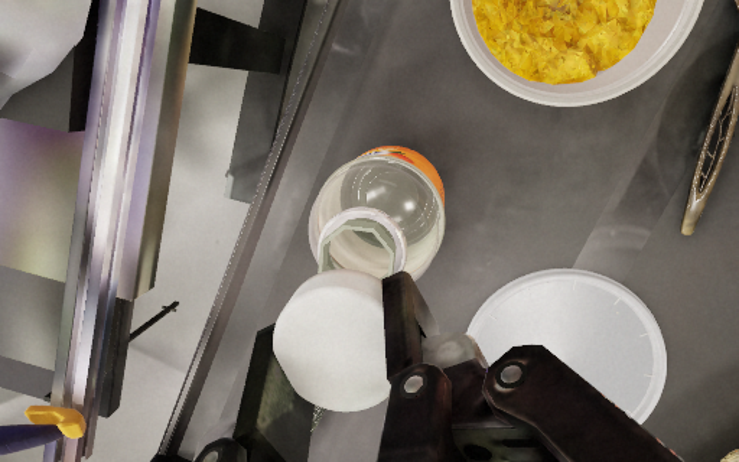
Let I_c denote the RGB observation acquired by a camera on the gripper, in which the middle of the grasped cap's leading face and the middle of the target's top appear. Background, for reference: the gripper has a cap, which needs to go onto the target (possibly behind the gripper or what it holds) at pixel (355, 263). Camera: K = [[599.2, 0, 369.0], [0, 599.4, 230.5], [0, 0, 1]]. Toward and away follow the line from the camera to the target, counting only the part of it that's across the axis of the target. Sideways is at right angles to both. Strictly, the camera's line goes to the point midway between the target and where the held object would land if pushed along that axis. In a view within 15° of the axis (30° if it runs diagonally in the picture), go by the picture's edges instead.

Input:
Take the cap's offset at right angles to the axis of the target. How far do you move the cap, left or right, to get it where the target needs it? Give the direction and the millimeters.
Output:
7 mm left
